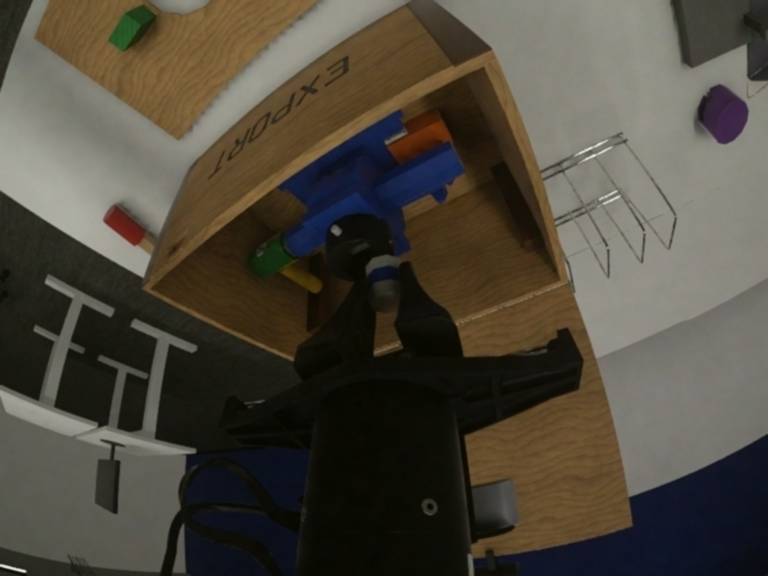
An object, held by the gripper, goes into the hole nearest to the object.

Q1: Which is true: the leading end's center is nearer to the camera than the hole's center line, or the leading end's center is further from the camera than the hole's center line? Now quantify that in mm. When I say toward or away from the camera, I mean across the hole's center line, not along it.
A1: Nearer, 3.9 mm

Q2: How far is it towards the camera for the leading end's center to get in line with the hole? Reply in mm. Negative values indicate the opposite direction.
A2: -3.9

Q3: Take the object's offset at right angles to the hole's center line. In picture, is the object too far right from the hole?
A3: Yes
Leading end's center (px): [384, 264]
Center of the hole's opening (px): [360, 263]
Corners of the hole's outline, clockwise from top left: [328, 260], [365, 241], [391, 265], [356, 281]
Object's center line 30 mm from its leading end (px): [389, 305]
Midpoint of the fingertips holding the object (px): [387, 286]
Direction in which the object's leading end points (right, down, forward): [-0.09, -0.82, 0.56]
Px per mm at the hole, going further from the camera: 1.0
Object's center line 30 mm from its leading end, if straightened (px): [388, 305]
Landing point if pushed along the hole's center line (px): [383, 257]
